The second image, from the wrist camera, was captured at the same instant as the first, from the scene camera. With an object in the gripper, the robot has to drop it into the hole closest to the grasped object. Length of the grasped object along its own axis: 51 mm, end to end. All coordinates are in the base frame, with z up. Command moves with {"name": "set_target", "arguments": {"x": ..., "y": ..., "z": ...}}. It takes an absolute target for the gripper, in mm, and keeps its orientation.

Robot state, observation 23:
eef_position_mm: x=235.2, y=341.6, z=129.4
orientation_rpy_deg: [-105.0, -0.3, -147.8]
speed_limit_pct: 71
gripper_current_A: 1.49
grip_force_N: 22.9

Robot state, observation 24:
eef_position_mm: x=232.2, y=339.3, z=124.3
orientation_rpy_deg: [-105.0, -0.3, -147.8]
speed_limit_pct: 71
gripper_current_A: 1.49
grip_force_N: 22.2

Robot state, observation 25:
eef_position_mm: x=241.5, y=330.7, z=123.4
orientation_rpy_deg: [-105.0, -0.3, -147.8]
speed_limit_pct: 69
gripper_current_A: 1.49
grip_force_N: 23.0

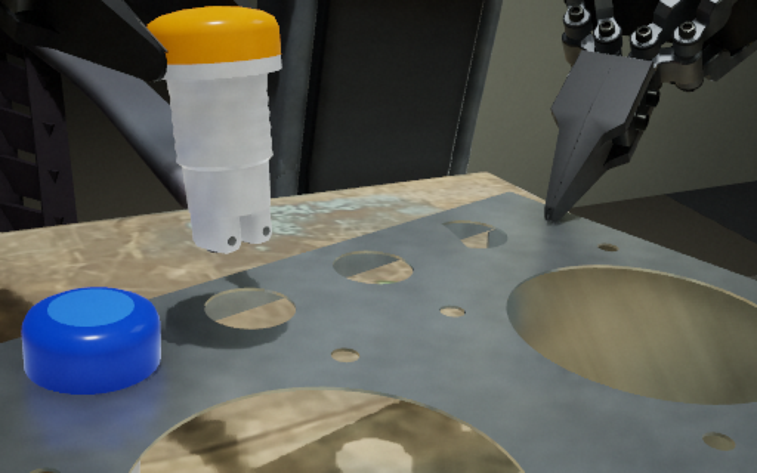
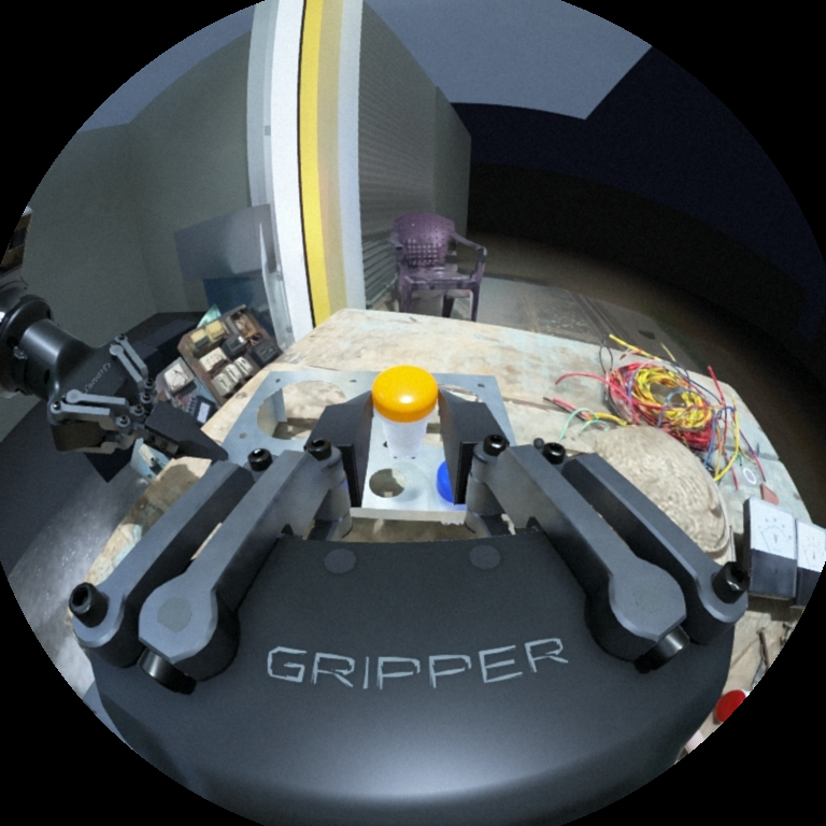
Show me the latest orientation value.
[-105.0, -0.3, -147.8]
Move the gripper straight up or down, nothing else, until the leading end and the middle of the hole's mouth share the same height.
{"name": "set_target", "arguments": {"x": 241.5, "y": 330.7, "z": 103.2}}
